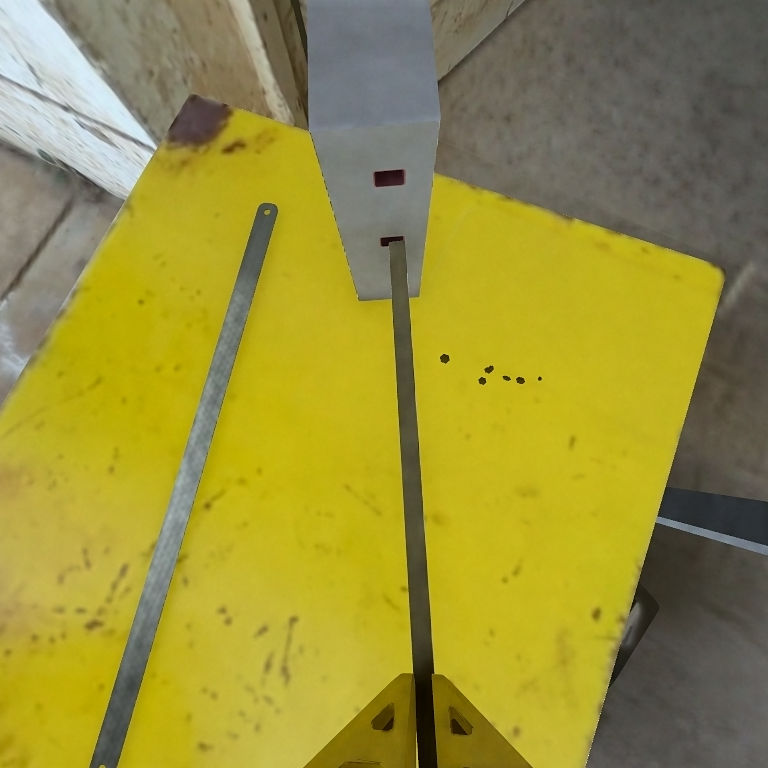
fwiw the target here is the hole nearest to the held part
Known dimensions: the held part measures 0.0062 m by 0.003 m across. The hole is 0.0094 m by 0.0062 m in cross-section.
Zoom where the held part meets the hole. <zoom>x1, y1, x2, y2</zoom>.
<zoom>320, 170, 480, 330</zoom>
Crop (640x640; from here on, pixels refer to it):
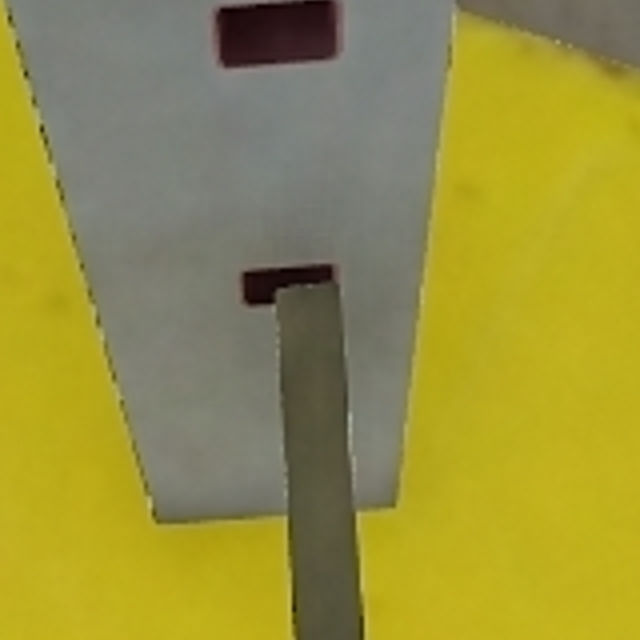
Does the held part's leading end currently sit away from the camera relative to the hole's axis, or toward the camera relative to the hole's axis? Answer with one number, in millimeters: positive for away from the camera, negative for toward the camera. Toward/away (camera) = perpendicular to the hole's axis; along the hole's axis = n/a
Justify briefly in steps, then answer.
Leading end at [308, 292], hole at [288, 285]
Gap along the axis ≈ 7.1 mm
Pushed straight in, it lands at [303, 224]
Its miss has a component of 59.9 px toward the camera
Scale that way ≈ 6.17 px/mm
Offset = 59.9 / 6.17 = 9.7 mm
Answer: -9.7
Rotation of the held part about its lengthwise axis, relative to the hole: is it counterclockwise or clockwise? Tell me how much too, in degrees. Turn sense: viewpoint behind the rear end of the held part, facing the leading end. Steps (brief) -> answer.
Across its leading end, its midline runs from [275, 296] to [340, 287]
Matched to the hole, that would run from [275, 294] to [340, 289]
So it's rolled about 5° counterclockwise
Answer: counterclockwise, 5°
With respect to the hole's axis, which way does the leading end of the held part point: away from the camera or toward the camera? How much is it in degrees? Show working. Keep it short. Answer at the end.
Leading end at [308, 292]
20 mm back along its center line: [320, 488]
If it were straight, that would be at [320, 489]
The difference has a component of 1.4 px toward the camera
At about 4.83 px/mm, that's 1.4 / 4.83 = 0.3 mm
Its rear end leans asin(0.3 / 20) = 1° that way, so its leading end points away from the camera
Answer: away, 1°
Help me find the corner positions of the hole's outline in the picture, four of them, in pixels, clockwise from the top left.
[241, 271], [334, 264], [334, 299], [245, 306]
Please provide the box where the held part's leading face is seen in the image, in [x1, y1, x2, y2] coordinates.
[273, 278, 342, 305]
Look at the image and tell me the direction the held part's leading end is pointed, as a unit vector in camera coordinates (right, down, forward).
[-0.05, -0.98, 0.20]
